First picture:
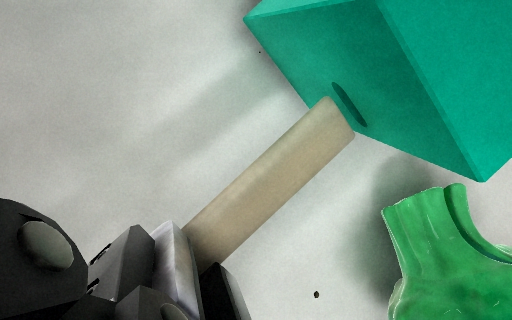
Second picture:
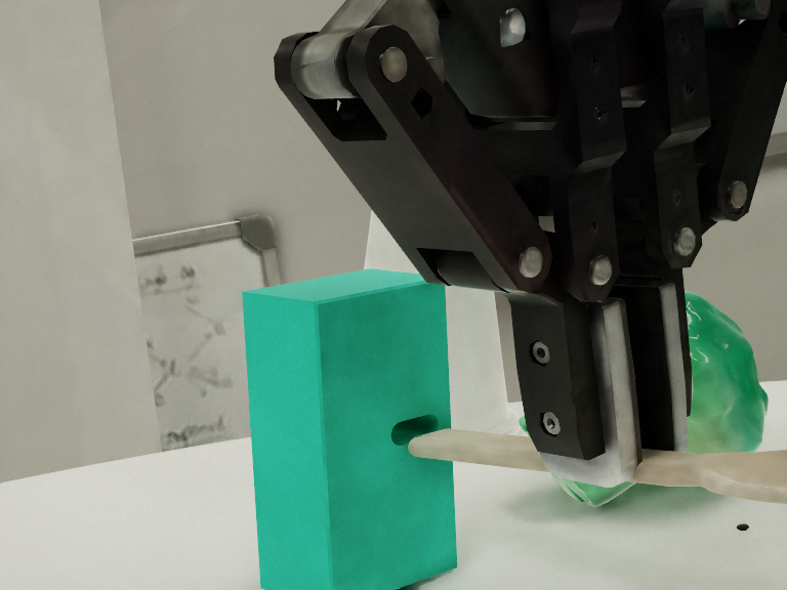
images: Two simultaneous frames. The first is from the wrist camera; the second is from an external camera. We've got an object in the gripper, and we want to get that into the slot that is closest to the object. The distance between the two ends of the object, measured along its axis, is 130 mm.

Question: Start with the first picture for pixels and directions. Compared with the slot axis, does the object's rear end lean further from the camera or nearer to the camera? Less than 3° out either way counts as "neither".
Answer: Nearer
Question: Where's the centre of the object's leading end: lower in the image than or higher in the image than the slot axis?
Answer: Lower
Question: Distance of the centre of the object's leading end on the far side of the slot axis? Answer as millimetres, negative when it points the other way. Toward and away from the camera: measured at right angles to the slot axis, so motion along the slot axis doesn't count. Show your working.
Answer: The first picture: leading end at (341,115), slot at (349,105)
The second picture: leading end at (429,442), slot at (415,429)
Let g be the gap along the axis, d the offset away from the first picture's camera, and s the offset downward in the first picture
s ≈ 0.6 mm
In the first picture it looks 3.1 mm out along the axis: 0.96 g + 0.29 d = 3.1
In the second picture it looks 2.1 mm across the axis (down is positive): 0.68 d - 0.73 s = 2.1
Solving: g = 2.1 mm, d = 3.7 mm
Final answer: 3.7
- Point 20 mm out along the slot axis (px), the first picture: (288,161)
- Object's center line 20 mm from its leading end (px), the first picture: (284,170)
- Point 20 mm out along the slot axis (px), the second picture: (478,443)
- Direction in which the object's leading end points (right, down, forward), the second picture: [-0.65, 0.00, 0.76]
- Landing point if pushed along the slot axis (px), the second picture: (422,440)
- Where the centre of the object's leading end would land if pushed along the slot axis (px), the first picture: (348,110)
